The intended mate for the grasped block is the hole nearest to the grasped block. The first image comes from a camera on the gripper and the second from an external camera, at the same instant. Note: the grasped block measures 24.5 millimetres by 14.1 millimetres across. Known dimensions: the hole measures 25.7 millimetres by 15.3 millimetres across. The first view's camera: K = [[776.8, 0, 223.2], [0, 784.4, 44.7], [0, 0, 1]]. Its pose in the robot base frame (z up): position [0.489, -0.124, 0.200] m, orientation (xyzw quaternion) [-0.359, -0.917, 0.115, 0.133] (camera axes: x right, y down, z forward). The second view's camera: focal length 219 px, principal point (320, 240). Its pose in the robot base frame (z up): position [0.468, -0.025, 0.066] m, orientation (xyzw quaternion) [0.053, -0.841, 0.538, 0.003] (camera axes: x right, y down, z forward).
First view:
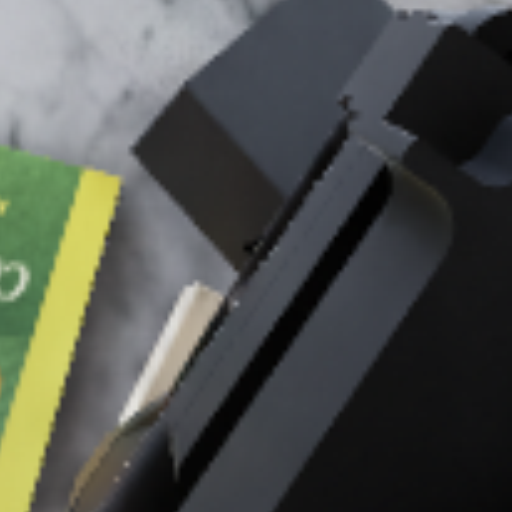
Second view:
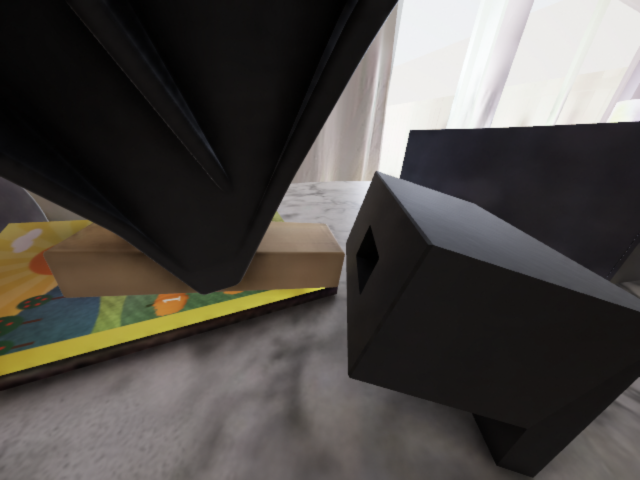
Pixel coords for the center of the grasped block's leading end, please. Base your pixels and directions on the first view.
(242, 312)

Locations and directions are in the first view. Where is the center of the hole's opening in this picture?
(295, 285)

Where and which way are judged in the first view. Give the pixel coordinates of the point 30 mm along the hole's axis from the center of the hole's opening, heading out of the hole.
(202, 394)

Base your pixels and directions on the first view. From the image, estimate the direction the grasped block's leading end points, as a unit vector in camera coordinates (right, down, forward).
[0.45, -0.80, 0.41]

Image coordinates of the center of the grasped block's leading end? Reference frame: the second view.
(332, 252)

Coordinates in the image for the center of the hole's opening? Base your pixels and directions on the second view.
(365, 256)

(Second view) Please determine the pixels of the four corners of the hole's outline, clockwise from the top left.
(370, 223), (379, 258), (359, 296), (356, 255)

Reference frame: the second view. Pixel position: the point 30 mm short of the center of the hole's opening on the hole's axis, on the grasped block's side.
(285, 231)

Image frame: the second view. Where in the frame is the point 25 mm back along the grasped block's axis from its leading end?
(264, 252)

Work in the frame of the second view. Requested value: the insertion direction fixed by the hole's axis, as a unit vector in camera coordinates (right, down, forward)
[0.95, 0.30, 0.05]

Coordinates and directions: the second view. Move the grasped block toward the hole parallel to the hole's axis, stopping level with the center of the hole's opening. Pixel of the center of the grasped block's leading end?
(359, 261)

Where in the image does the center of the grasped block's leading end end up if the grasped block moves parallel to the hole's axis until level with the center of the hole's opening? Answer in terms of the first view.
(274, 275)

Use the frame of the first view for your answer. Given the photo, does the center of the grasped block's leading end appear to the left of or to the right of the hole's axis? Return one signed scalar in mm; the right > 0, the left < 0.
-4.7

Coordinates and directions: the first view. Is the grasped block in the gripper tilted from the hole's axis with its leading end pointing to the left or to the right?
Left

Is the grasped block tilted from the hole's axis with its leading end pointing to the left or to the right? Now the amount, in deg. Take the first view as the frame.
16.3° left

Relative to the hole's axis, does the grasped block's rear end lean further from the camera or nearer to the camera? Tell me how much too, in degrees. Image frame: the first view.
12.4° further

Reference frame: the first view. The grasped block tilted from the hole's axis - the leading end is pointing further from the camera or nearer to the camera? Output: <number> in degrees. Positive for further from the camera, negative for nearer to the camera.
-12.4

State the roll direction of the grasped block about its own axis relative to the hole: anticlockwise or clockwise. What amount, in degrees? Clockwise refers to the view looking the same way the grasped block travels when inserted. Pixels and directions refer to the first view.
2.4° anticlockwise

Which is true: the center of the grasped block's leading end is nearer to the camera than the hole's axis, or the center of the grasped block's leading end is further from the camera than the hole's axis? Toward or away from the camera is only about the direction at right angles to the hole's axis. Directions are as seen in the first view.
Further
